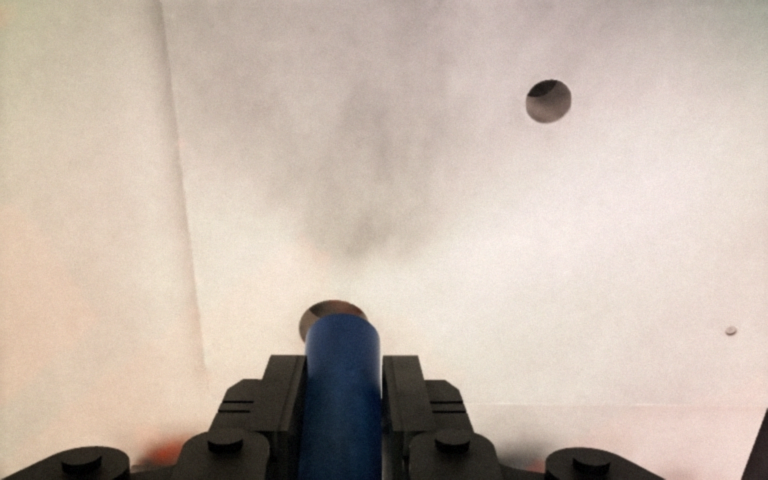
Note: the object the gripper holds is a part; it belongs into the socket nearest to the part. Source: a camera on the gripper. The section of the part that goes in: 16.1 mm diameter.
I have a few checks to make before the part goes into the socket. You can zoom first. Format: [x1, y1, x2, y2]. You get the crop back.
[160, 120, 520, 480]
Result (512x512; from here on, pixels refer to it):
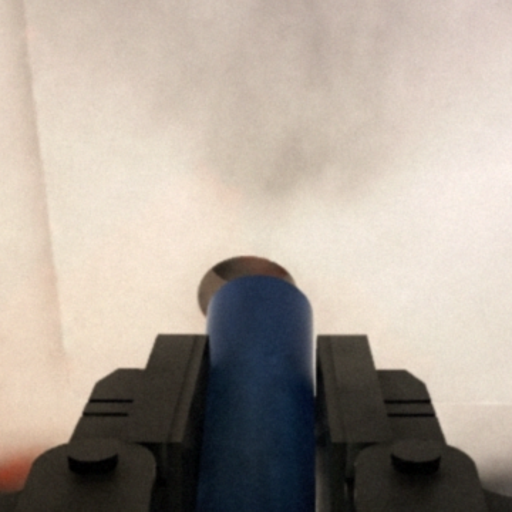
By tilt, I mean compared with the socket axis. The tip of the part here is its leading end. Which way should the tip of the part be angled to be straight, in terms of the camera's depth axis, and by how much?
Away from the camera, 3.3°
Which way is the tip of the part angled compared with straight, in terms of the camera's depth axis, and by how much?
Toward the camera, 3.3°
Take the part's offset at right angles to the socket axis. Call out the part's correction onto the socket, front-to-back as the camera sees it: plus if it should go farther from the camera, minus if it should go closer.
+10.7 mm
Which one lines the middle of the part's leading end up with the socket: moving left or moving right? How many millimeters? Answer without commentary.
Left, 2.1 mm
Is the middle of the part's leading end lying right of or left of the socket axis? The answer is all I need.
Right
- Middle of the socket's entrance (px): (248, 297)
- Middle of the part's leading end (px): (260, 313)
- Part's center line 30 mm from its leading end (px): (253, 470)
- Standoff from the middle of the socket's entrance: 17.2 mm
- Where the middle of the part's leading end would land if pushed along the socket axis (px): (263, 246)
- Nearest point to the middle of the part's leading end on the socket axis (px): (244, 366)
